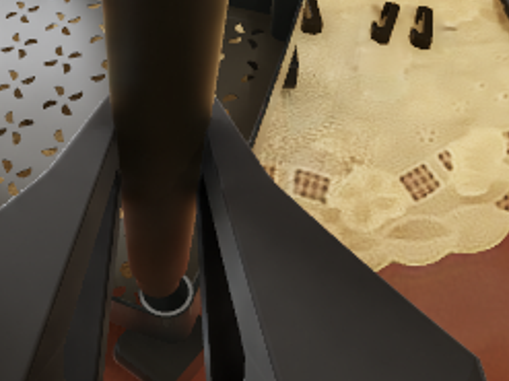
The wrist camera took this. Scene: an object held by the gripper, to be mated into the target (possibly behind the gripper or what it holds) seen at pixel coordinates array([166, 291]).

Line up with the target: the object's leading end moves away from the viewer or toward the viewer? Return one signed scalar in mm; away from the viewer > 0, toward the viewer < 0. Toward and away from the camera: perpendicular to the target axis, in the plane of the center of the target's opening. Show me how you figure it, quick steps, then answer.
Leading end at (157, 278), target at (166, 291)
Gap along the axis ≈ 8.4 mm
Pushed straight in, it lands at (159, 287)
Its miss has a component of 5.2 px away from the viewer
Scale that way ≈ 2.76 px/mm
Offset = 5.2 / 2.76 = 1.9 mm
=> -1.9
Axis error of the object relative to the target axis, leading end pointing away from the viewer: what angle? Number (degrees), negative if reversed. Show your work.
If it were straight, the object would be seen about 23° from end-on
It's seen about 17° from end-on
Its back end leans 23 - 17 = 6° toward the viewer, so its leading end points away from the viewer
=> 6
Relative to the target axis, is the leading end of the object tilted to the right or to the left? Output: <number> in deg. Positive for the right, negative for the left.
-3
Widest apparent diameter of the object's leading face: 44 px
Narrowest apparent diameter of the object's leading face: 40 px
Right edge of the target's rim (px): (187, 288)
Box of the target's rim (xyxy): [144, 272, 187, 311]
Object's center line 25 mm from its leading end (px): (158, 252)
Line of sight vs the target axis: 21°
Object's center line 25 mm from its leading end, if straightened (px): (151, 244)
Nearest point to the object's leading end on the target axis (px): (164, 282)
